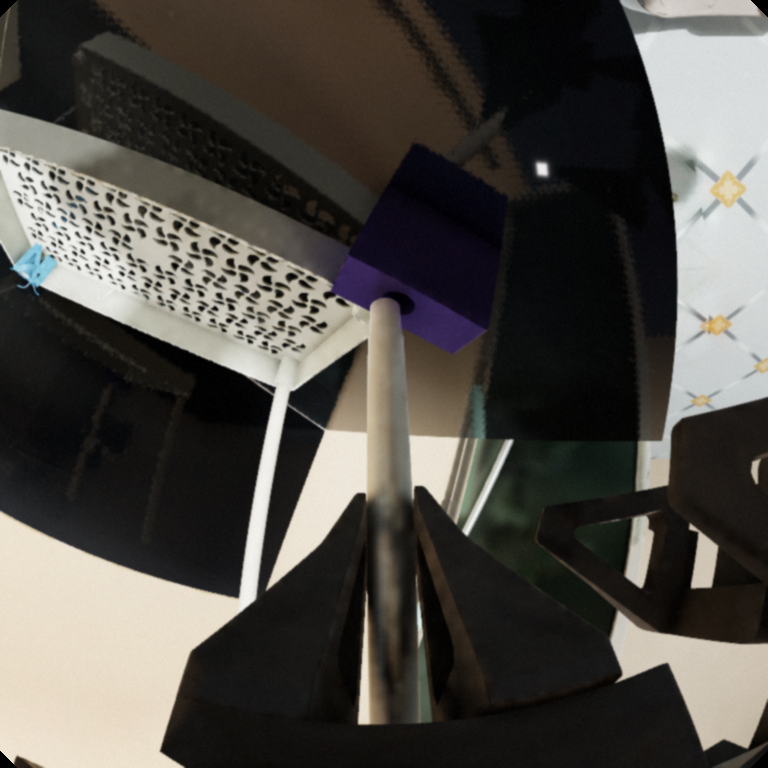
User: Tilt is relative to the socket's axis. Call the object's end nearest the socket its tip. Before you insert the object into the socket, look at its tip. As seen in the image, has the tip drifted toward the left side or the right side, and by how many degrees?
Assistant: The left side, 17 degrees

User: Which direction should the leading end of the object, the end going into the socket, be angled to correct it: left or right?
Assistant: right

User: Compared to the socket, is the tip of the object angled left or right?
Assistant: Left.

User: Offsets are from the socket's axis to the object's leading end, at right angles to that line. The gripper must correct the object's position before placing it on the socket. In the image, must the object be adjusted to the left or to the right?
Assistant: To the right

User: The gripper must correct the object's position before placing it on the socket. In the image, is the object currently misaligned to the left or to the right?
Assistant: To the left

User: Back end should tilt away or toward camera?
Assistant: away

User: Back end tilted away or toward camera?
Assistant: toward
